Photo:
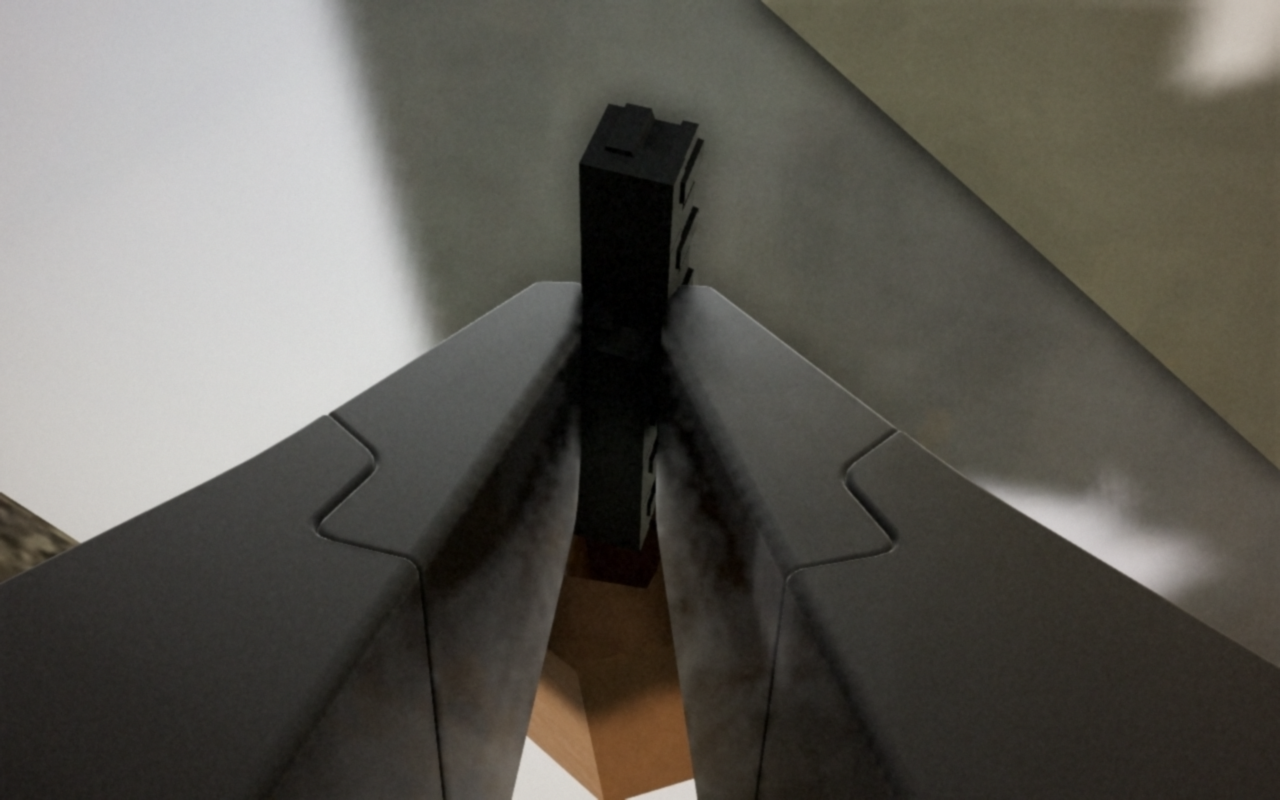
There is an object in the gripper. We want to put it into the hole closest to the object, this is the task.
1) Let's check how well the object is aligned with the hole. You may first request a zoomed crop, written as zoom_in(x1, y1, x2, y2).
zoom_in(390, 260, 850, 720)
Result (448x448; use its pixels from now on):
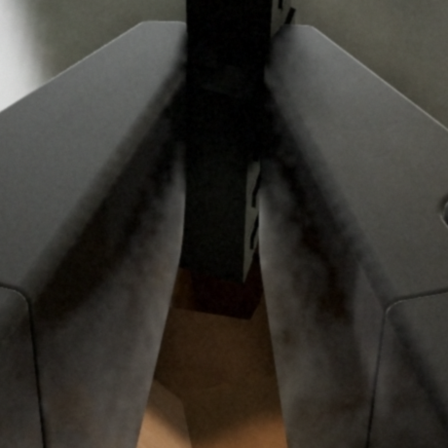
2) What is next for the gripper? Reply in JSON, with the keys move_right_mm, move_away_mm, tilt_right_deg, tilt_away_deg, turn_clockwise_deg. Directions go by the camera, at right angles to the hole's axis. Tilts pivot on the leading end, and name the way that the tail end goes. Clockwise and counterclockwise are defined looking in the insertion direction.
{"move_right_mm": -0.4, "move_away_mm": -2.3, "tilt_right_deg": -5, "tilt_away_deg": 6, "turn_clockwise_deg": -4}
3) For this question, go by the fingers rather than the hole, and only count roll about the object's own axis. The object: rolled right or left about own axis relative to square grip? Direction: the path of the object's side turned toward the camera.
left
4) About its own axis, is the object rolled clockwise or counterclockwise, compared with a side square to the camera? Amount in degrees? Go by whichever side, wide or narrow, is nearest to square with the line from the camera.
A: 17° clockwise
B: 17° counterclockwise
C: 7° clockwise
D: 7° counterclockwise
A
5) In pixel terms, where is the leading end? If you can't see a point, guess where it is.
[218, 249]
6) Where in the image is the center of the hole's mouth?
[218, 280]
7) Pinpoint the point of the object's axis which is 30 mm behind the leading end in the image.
[221, 42]
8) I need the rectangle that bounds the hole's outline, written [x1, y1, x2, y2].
[162, 241, 273, 320]
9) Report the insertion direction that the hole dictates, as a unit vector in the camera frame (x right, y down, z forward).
[0.08, 0.68, 0.73]
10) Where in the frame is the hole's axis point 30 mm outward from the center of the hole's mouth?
[184, 55]
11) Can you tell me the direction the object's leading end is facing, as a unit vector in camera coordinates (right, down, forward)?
[-0.02, 0.61, 0.79]
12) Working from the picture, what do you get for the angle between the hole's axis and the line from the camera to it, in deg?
37°
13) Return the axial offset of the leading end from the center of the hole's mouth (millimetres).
1.8 mm
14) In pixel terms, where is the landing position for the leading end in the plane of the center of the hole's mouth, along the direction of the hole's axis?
[220, 260]
